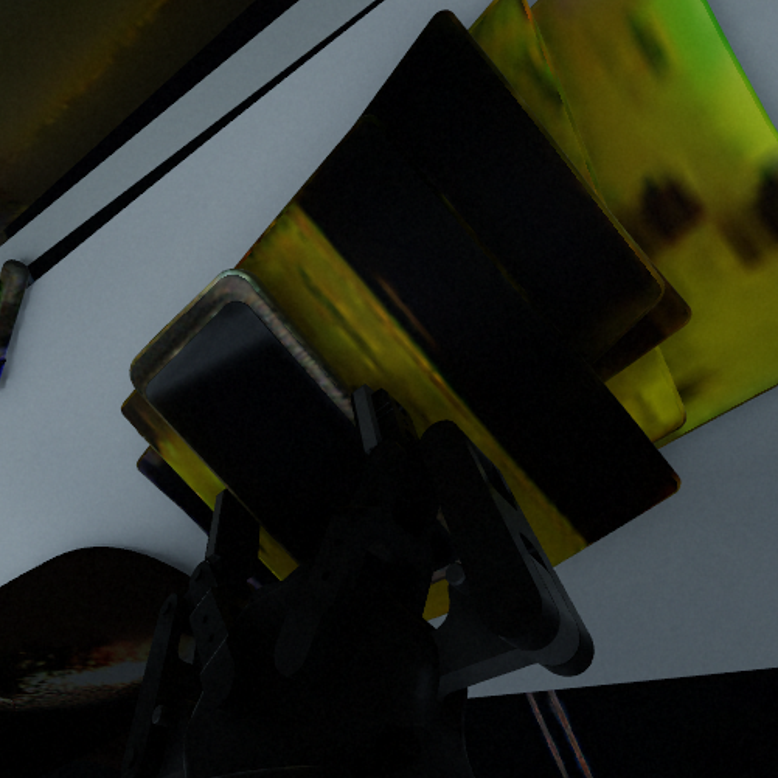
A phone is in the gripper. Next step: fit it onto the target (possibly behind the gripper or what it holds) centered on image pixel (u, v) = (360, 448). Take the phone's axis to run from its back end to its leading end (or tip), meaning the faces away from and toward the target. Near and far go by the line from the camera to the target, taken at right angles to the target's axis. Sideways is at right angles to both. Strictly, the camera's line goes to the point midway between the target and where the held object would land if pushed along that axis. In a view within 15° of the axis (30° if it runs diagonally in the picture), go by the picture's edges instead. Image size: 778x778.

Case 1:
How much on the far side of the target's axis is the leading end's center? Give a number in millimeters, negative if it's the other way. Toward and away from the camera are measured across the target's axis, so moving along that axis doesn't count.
+12.7
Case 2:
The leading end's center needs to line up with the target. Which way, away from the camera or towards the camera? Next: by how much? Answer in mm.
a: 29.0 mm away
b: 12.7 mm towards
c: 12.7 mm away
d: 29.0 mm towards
b
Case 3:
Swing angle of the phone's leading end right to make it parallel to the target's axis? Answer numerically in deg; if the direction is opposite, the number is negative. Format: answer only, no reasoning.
+3
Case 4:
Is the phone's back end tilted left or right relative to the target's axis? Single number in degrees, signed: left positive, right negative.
-3
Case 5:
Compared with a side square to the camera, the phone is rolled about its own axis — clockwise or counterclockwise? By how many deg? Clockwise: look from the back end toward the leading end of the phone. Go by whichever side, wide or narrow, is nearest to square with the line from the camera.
Clockwise, 24 degrees
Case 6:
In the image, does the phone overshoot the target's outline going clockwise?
Yes.
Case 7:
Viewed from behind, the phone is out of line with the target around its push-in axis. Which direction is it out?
Clockwise
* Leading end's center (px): (303, 454)
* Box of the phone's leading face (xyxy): [132, 253, 482, 607]
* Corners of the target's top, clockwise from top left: (370, 103), (702, 502), (354, 662), (113, 409)
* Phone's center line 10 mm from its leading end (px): (298, 464)
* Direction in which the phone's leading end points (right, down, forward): [0.23, -0.36, 0.90]
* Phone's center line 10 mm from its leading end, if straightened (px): (297, 464)
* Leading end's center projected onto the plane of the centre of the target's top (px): (307, 449)
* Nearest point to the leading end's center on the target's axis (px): (358, 454)
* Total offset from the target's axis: 24.5 mm
